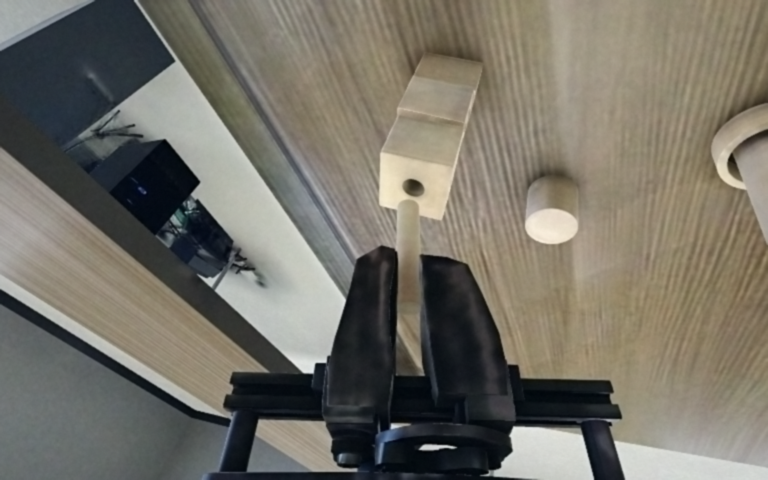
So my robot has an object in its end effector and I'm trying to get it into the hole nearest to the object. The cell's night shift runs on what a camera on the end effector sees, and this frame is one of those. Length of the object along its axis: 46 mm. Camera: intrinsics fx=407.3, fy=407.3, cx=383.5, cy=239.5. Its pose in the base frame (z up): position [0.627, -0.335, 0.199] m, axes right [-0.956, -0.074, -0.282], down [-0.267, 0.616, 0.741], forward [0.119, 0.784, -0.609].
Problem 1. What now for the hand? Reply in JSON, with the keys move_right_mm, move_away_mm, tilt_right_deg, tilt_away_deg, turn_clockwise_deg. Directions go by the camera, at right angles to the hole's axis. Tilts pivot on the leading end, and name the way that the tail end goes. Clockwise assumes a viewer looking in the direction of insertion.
{"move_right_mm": -0.6, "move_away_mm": 0.5, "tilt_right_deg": -14, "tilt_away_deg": 4, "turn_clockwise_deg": 0}
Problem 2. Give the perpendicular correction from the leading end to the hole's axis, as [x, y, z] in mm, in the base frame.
[0.6, 0.4, 0.0]
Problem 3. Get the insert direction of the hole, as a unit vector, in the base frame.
[0.00, 0.00, -1.00]
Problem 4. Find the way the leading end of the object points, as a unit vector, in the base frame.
[0.25, 0.04, -0.97]
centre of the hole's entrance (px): (413, 188)
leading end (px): (408, 206)
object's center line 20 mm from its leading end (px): (408, 245)
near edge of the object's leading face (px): (410, 198)
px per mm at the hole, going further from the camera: 1.8
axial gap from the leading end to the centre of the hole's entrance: 11.2 mm
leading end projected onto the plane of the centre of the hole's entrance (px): (414, 187)
